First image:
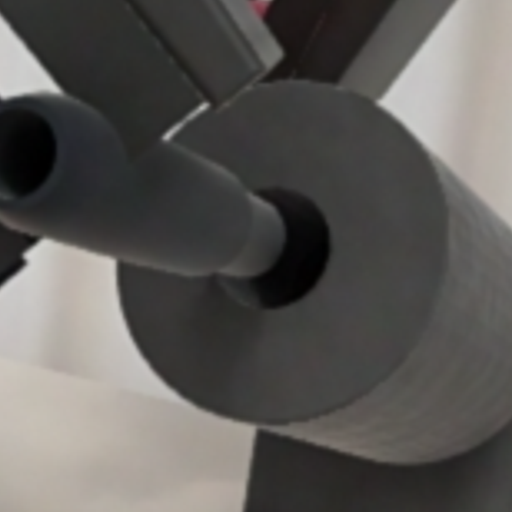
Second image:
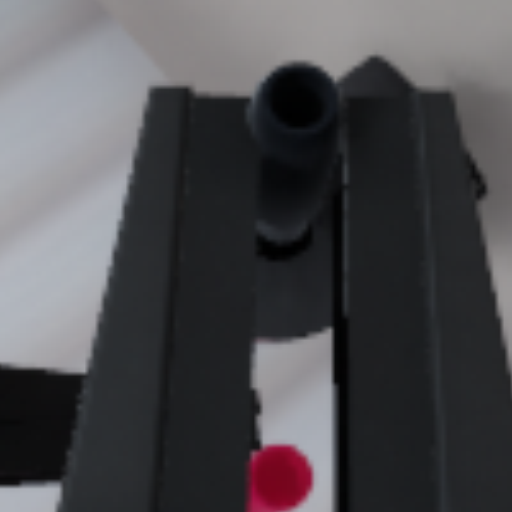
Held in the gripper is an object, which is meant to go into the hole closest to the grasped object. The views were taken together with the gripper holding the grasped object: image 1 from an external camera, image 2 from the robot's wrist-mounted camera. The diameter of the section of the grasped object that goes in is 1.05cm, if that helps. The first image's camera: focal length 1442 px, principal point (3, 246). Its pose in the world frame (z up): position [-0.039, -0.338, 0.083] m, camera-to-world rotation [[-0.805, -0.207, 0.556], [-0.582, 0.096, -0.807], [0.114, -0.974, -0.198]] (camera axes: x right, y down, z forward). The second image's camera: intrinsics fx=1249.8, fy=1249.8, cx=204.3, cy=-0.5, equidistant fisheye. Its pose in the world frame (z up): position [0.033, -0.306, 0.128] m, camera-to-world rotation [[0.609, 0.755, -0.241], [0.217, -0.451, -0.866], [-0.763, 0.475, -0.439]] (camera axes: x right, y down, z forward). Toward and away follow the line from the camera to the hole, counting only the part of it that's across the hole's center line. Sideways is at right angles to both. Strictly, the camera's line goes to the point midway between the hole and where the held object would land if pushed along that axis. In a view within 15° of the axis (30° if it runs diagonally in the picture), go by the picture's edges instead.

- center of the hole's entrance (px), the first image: (270, 247)
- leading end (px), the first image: (246, 237)
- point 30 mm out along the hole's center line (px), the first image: (140, 174)
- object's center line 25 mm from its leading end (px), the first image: (152, 203)
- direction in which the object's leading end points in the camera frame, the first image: [0.46, 0.11, 0.88]
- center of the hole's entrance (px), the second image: (277, 216)
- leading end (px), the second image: (281, 215)
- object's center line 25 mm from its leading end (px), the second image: (288, 167)
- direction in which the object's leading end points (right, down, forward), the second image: [0.02, 0.40, 0.92]
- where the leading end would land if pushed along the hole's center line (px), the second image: (280, 219)
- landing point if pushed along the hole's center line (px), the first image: (264, 247)
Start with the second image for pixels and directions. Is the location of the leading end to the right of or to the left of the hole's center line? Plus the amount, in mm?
right, 0.5 mm
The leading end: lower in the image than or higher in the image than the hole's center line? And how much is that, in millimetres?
lower, 0.4 mm
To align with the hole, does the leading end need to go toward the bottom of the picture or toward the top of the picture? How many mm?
up, 0.4 mm
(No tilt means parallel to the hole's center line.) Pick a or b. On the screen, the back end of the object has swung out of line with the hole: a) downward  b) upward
b
